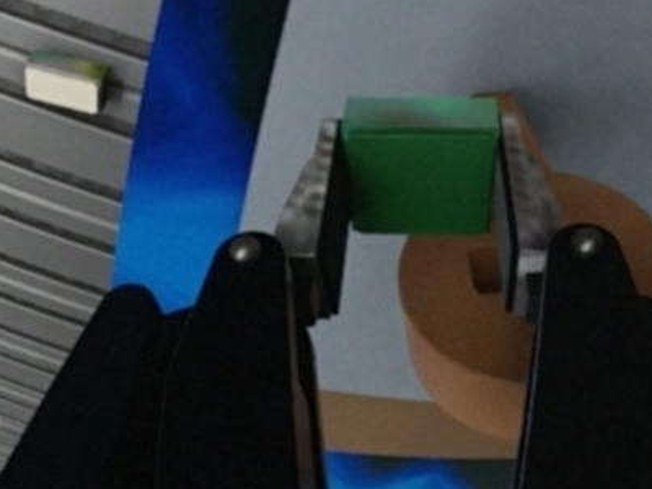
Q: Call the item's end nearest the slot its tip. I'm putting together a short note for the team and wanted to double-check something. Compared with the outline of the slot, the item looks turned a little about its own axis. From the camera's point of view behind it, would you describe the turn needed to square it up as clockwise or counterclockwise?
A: Counterclockwise
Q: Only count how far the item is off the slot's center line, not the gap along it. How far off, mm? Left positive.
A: 29 mm
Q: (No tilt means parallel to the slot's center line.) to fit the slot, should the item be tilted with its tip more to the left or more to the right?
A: right
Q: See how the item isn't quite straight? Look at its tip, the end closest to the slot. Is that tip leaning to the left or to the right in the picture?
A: Left
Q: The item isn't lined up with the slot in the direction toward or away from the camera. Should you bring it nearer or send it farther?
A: Farther
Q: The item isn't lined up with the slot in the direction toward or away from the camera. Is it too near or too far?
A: Too near
